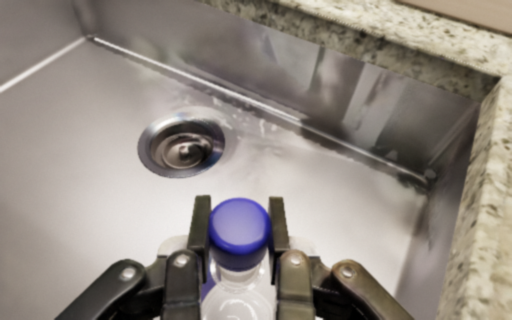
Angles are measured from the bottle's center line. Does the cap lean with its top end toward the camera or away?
away

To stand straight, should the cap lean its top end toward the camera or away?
toward

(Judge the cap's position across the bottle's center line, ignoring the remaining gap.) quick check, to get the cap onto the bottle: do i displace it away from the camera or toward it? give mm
toward the camera, 3 mm
